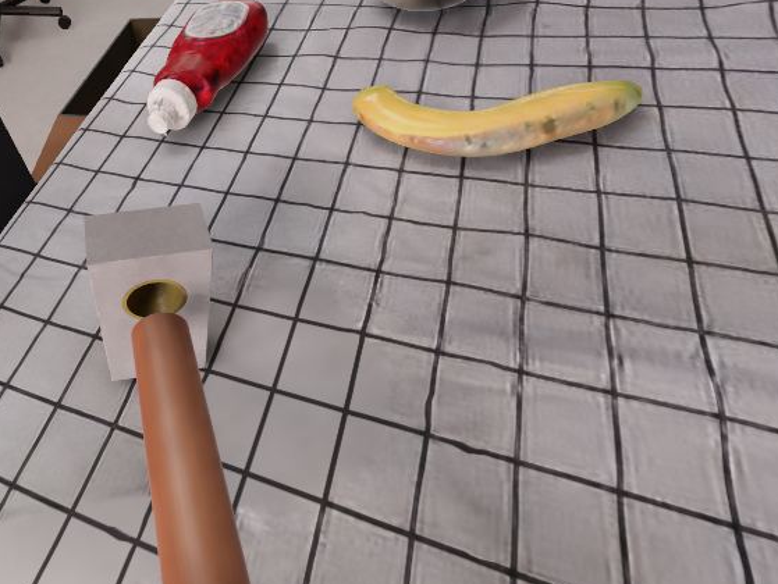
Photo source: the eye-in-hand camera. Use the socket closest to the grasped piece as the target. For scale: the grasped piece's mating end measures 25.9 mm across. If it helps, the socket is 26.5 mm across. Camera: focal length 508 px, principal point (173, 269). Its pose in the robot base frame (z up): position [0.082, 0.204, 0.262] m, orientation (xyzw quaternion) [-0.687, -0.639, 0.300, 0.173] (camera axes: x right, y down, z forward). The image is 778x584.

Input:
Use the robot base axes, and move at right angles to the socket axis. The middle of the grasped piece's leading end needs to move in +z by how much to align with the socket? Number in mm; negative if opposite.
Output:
-0.3
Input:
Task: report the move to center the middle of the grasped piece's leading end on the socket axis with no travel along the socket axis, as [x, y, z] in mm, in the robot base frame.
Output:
[0.0, 0.1, -0.3]
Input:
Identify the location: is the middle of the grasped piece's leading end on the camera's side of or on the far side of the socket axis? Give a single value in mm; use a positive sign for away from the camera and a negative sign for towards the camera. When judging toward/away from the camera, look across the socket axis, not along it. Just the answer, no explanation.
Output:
-0.3
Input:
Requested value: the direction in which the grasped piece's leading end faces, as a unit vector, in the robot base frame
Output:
[-0.97, -0.18, -0.13]
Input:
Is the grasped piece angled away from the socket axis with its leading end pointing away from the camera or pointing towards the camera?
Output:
Away
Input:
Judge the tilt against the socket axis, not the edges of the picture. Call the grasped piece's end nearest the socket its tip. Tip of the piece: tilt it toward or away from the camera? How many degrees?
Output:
Toward, 8°
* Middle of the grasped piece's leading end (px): (159, 331)
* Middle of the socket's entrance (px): (154, 300)
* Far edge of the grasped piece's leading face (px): (162, 349)
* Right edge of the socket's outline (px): (182, 295)
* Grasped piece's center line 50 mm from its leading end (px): (178, 430)
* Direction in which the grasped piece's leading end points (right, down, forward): [-0.16, -0.65, 0.74]
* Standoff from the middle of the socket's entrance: 17.4 mm
